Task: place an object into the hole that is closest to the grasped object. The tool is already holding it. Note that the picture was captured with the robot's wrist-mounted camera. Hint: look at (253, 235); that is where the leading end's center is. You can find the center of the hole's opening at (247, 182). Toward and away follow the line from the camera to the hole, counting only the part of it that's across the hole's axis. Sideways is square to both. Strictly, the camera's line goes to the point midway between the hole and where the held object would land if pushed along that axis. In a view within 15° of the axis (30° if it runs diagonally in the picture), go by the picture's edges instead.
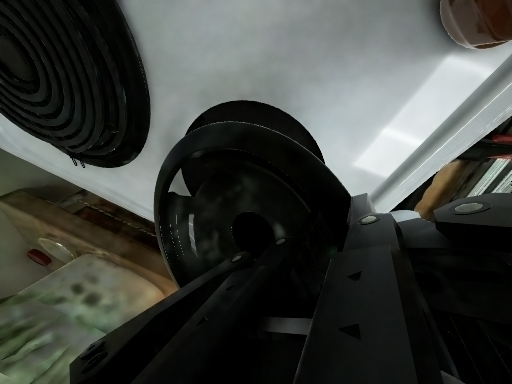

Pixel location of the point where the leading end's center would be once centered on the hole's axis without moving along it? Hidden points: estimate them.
(226, 216)
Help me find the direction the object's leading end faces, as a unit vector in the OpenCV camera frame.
[0.51, -0.22, 0.83]
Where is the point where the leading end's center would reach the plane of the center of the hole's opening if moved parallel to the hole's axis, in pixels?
(267, 196)
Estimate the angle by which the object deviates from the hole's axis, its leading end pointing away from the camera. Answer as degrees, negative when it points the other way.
10.2
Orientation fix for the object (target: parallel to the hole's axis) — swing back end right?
yes
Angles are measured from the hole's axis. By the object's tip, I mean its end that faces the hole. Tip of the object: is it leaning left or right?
Right.
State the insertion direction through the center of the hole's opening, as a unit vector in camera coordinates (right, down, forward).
[0.26, -0.54, 0.80]
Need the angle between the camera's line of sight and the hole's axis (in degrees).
35.2°
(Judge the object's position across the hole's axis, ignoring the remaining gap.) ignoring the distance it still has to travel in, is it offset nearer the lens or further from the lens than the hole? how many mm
further from the lens, 7.0 mm
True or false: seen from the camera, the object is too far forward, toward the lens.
False
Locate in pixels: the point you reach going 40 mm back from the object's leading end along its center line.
(225, 257)
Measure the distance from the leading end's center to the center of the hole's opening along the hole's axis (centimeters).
6.48 cm
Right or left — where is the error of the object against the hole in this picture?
Right
